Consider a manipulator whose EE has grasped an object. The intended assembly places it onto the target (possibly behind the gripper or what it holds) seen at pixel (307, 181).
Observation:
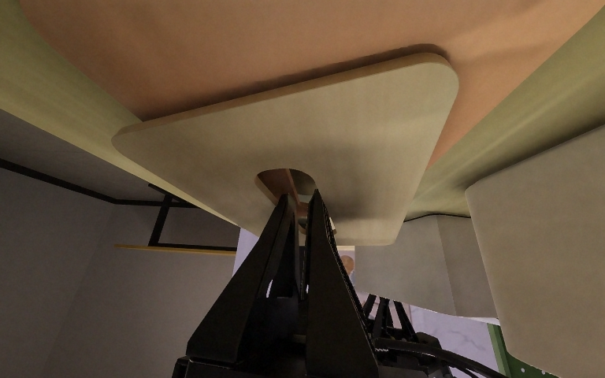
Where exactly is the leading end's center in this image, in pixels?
(306, 207)

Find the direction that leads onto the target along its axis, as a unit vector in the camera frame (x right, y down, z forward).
[0.06, -0.93, 0.37]

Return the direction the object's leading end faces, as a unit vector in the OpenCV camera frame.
[0.07, -0.87, 0.49]

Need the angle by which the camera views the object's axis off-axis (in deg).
66

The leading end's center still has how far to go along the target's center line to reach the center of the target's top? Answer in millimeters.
12.6 mm

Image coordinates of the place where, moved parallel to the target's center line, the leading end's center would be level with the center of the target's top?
(307, 188)

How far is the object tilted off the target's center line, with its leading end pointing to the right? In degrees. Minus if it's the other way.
0

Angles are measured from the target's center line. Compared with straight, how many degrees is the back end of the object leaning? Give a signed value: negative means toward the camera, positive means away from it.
-8°

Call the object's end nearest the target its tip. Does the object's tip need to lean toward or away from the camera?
It needs to lean toward the camera.

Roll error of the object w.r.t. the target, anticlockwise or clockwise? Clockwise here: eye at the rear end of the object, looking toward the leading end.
Anticlockwise

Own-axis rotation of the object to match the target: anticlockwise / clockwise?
Clockwise

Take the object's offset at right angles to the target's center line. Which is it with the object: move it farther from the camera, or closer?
Move it closer to the camera, 12.2 mm.

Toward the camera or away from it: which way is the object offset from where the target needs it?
Away
